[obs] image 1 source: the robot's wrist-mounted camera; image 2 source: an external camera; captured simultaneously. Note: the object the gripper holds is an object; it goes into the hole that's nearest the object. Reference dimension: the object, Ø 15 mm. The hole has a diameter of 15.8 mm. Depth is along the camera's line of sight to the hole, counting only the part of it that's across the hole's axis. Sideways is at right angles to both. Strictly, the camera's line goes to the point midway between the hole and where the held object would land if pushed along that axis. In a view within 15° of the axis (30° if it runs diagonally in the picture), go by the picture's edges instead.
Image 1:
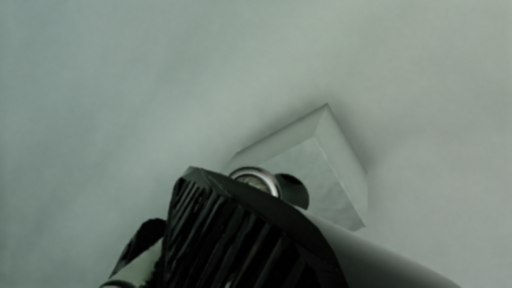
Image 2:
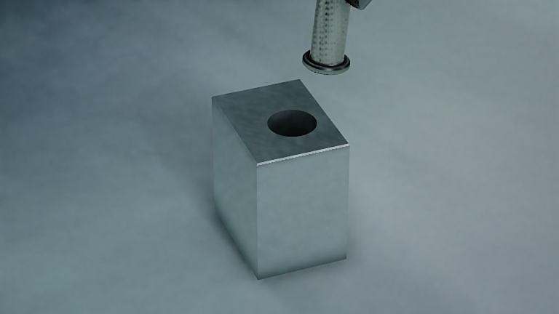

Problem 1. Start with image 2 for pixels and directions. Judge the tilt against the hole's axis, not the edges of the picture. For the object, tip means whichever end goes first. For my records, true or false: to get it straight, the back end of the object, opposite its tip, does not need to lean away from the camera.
True

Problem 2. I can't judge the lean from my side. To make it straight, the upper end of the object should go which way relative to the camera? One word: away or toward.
toward

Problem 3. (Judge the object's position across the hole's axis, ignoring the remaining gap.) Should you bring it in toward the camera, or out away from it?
In toward the camera

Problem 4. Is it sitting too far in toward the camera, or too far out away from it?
Too far out away from it

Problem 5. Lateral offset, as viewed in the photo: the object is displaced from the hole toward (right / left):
Right

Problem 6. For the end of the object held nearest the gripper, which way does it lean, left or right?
right

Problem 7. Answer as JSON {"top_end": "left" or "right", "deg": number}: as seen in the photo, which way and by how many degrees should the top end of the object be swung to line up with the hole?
{"top_end": "left", "deg": 6}
